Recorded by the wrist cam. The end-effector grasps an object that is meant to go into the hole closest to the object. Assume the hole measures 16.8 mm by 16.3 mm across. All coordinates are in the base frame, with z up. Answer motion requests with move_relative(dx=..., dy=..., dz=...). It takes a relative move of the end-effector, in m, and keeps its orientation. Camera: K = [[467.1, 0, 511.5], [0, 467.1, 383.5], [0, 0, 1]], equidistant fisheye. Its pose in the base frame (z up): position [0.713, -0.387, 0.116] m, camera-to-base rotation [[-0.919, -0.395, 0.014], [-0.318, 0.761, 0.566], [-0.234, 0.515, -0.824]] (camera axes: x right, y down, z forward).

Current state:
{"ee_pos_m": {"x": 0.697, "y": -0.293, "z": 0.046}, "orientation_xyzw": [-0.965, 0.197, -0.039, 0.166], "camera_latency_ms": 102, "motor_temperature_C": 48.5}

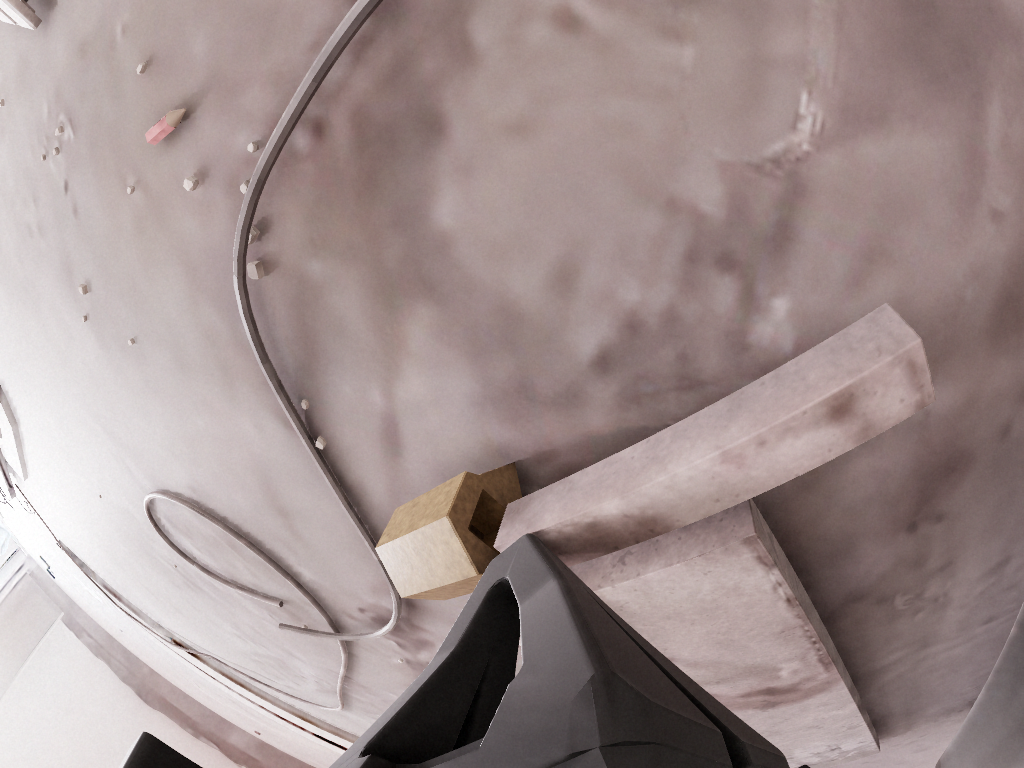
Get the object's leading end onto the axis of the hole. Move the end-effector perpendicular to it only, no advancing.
move_relative(dx=0.003, dy=-0.001, dz=-0.008)
